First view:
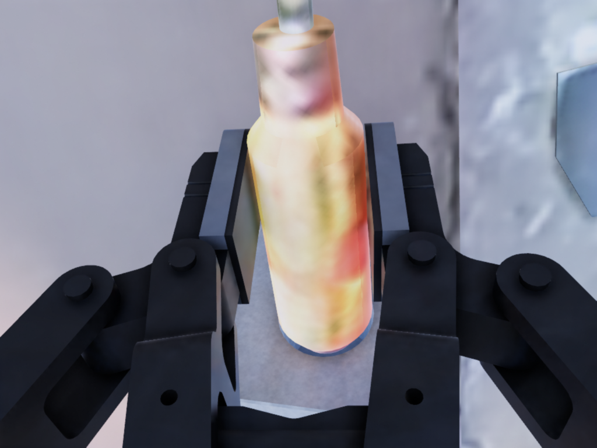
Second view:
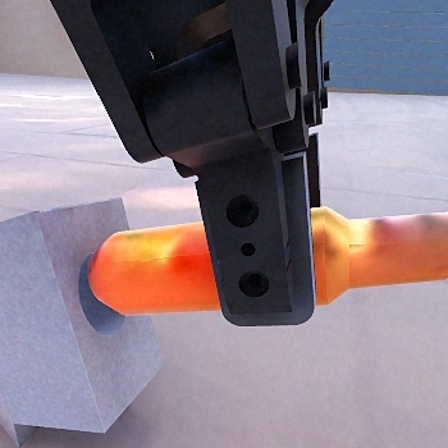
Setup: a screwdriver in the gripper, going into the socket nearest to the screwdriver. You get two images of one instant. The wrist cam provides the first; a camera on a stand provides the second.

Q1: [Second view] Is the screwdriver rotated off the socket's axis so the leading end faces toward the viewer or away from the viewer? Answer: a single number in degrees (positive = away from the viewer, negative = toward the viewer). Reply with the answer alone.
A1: -0.5

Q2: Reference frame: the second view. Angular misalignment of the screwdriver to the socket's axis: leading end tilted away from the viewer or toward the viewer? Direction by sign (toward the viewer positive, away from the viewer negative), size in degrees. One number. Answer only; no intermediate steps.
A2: 0.5

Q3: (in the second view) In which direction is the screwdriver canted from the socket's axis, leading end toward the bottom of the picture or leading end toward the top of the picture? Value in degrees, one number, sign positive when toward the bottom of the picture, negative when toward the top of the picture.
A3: -4.3

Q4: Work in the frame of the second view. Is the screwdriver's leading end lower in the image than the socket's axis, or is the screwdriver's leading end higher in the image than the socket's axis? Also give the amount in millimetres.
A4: 6.4 mm higher

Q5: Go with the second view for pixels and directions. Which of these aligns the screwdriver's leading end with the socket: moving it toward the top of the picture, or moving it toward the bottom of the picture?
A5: Down

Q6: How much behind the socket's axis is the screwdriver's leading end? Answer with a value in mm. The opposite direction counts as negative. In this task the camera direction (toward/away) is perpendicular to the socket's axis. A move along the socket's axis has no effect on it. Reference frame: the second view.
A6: -3.0

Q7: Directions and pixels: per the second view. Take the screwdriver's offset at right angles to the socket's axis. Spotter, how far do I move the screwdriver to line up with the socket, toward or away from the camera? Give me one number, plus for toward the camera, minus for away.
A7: -3.0 mm
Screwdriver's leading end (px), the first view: (326, 328)
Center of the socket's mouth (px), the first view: (325, 312)
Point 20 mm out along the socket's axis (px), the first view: (319, 274)
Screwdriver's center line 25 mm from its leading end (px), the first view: (321, 273)
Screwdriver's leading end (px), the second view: (102, 276)
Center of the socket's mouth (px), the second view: (105, 293)
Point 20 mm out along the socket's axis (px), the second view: (152, 287)
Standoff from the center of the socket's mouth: 2.2 mm
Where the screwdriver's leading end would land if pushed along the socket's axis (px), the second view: (97, 276)
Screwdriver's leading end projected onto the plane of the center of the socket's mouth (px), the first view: (327, 332)
